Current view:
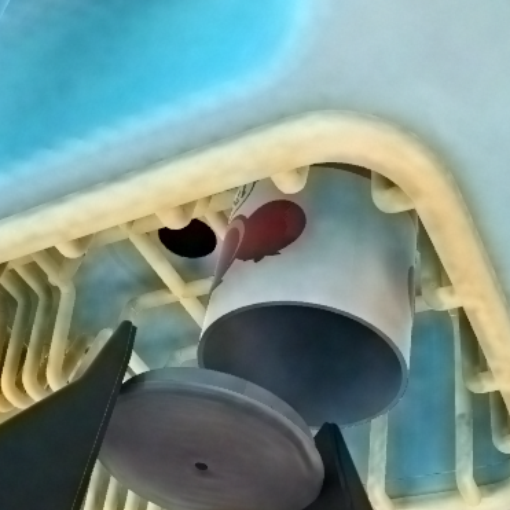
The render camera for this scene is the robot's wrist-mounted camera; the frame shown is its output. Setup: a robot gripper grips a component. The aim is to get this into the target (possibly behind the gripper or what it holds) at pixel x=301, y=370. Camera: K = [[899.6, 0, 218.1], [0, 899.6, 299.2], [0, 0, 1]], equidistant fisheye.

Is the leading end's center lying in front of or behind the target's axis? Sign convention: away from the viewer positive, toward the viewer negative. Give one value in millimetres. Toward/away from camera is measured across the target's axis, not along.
0

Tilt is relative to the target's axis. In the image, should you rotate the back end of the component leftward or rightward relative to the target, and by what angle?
Rightward, 3°

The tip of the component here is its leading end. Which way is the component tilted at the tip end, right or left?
Right

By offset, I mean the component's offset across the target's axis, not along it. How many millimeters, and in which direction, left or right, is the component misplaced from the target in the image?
15 mm, left

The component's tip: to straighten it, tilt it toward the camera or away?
Toward, by 2°.
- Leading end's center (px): (211, 434)
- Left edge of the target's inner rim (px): (201, 351)
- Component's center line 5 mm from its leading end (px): (205, 455)
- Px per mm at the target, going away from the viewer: 2.9
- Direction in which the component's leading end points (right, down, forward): [0.23, -0.71, 0.66]
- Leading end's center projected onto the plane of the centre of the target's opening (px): (228, 355)
